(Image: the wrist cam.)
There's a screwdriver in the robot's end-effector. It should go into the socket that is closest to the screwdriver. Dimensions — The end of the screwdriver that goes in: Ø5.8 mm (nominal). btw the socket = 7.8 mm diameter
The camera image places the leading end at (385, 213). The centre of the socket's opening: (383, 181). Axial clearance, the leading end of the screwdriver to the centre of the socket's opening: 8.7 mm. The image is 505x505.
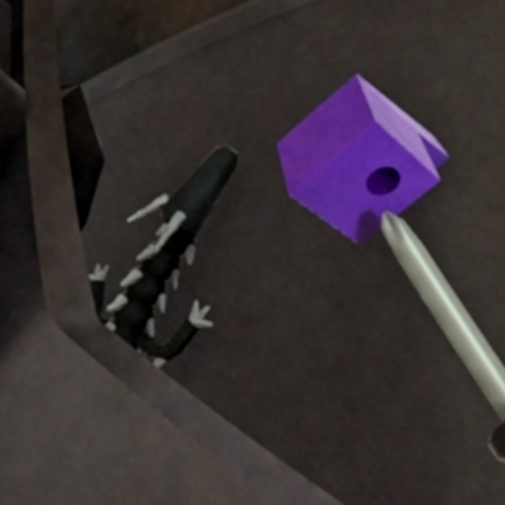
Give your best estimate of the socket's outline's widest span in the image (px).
36 px
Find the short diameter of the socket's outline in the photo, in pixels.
27 px
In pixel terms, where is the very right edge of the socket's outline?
(400, 174)
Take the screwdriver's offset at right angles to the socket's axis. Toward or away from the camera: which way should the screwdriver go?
Toward the camera
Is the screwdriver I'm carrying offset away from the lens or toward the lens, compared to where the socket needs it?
It's offset away from the lens.
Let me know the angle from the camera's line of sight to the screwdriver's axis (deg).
59 degrees
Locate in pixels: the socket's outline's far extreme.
(387, 193)
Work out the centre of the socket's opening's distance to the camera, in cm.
16.5 cm
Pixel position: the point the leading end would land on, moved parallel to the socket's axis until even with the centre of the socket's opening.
(375, 188)
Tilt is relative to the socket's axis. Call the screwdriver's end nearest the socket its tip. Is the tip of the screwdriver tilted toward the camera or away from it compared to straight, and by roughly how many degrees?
Toward the camera, 16°
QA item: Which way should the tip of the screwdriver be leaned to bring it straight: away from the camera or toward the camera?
The tip should be leaned 16° away from the camera.
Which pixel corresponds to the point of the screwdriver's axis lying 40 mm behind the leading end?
(485, 367)
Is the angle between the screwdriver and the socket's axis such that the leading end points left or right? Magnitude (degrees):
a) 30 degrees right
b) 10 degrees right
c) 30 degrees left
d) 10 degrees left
d
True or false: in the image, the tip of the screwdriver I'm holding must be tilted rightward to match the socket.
True
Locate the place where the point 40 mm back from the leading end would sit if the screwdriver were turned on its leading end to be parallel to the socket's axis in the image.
(442, 358)
